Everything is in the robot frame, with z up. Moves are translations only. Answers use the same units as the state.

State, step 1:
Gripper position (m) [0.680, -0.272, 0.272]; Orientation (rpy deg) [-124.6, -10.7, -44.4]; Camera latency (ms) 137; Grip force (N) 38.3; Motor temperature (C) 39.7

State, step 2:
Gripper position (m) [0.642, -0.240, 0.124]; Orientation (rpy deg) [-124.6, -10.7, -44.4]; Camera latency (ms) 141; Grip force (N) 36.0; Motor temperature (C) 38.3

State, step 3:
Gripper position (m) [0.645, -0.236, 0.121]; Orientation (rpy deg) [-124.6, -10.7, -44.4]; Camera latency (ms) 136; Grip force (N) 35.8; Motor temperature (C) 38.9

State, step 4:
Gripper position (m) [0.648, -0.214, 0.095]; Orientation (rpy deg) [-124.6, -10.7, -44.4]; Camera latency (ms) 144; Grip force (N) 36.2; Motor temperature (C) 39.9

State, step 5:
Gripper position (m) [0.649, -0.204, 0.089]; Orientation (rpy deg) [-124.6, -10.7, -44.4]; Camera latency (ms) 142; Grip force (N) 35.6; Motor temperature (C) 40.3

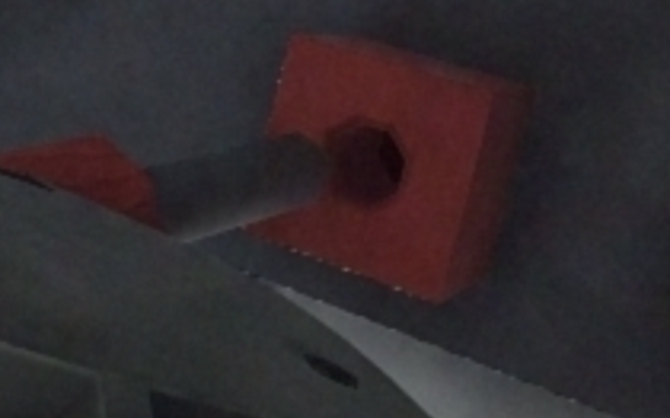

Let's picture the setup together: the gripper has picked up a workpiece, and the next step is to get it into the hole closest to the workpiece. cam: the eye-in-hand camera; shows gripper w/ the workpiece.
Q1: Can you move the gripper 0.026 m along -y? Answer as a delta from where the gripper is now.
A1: [0.000, -0.026, 0.000]
